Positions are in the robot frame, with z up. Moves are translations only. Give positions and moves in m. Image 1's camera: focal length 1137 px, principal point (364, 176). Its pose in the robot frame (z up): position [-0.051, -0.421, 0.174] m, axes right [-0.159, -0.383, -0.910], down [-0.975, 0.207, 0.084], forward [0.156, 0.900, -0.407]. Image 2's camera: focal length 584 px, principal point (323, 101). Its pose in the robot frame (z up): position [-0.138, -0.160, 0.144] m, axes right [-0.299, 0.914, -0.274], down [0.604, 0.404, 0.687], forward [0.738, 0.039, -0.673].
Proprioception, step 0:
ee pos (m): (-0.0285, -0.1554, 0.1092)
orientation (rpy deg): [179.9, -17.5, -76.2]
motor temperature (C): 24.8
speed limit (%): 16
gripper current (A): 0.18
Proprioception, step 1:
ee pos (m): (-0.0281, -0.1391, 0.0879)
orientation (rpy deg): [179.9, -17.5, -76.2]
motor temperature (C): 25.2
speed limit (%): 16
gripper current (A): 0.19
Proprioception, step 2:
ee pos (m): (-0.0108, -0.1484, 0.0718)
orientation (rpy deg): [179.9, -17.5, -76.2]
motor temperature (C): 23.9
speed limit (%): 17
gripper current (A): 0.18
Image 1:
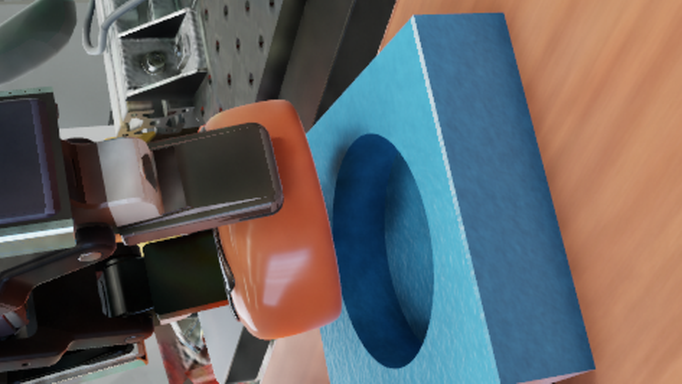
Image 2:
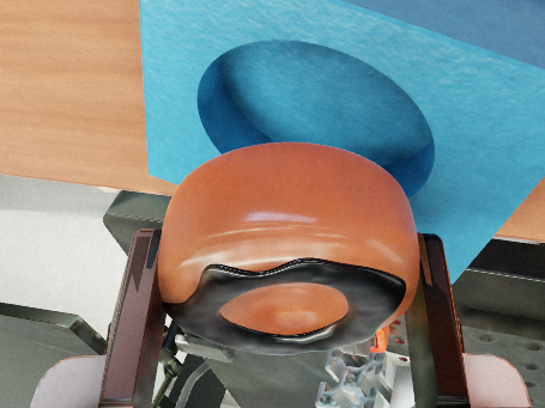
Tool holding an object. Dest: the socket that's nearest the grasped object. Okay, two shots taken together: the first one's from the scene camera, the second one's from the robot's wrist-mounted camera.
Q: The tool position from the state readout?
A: (-0.0108, -0.1484, 0.0718)
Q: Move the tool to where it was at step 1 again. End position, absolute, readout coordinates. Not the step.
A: (-0.0281, -0.1391, 0.0879)
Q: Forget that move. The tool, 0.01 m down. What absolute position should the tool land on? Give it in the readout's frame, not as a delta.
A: (-0.0108, -0.1484, 0.0618)
